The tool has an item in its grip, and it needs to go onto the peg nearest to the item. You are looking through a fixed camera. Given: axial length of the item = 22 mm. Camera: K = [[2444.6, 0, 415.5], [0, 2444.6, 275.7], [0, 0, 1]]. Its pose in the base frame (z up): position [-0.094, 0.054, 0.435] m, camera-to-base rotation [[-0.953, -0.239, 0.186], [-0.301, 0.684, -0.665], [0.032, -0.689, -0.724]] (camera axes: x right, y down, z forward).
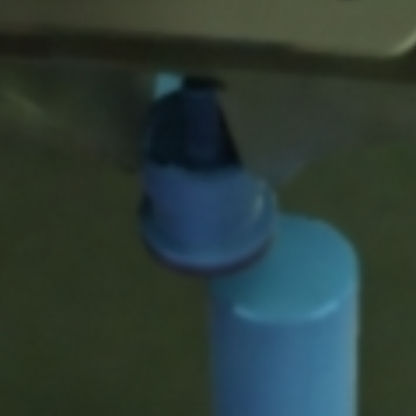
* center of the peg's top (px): (282, 264)
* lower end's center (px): (208, 227)
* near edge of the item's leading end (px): (209, 281)
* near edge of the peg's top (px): (284, 321)
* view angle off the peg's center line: 44°
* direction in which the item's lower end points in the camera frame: [-0.03, 0.63, 0.78]
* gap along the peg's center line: 5 mm
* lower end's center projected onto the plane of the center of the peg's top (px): (210, 259)

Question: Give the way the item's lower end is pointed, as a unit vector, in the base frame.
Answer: [0.02, -0.08, -1.00]

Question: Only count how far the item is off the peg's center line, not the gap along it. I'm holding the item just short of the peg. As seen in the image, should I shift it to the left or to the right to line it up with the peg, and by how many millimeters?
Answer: To the right, 8 mm

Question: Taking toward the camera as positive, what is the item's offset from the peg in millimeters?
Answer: -1 mm

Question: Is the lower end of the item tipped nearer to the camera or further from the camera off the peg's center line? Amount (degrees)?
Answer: further, 5°

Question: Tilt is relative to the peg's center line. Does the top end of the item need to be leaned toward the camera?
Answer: No

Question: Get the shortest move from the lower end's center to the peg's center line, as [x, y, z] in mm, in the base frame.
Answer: [-7.5, -1.7, 0.0]

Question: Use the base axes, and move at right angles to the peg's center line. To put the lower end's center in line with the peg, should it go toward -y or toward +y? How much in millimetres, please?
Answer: -y, 2 mm
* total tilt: 5°
